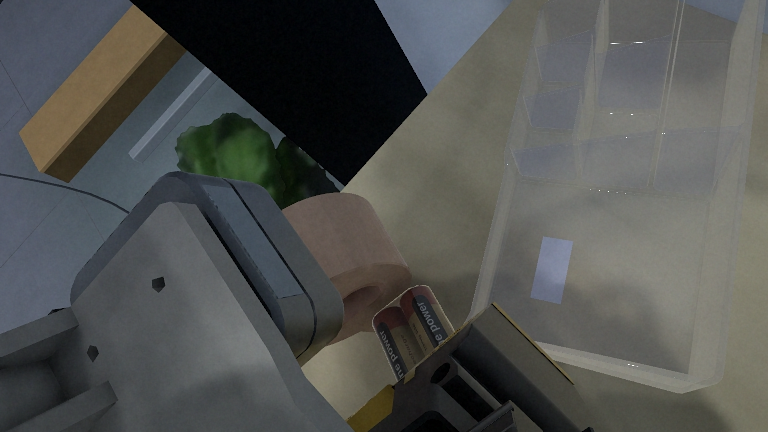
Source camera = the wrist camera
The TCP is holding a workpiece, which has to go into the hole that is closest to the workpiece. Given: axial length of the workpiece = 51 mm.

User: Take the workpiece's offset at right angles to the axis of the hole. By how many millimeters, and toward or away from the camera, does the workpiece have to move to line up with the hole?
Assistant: 10 mm toward the camera.
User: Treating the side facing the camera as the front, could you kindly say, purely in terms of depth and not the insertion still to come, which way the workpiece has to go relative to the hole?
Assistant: Toward the front
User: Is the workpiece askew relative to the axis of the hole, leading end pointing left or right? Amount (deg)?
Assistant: Right, 3°
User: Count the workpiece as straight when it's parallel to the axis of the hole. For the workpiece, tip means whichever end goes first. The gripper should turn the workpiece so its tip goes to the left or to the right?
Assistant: So the tip goes to the left.
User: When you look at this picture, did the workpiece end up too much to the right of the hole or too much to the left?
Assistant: right
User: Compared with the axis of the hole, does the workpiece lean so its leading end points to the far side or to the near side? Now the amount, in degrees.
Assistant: Far side, 11°
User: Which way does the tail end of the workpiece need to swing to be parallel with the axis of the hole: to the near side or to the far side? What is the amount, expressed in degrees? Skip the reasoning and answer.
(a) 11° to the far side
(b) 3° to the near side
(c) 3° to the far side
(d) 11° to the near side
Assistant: a
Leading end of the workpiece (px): [400, 303]
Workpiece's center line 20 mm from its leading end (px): [420, 344]
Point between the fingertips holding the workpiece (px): [431, 366]
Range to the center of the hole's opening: 19.9 cm
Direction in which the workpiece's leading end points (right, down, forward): [-0.37, -0.65, 0.66]
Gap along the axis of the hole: 5 mm
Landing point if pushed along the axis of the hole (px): [395, 294]
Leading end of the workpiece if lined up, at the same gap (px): [349, 320]
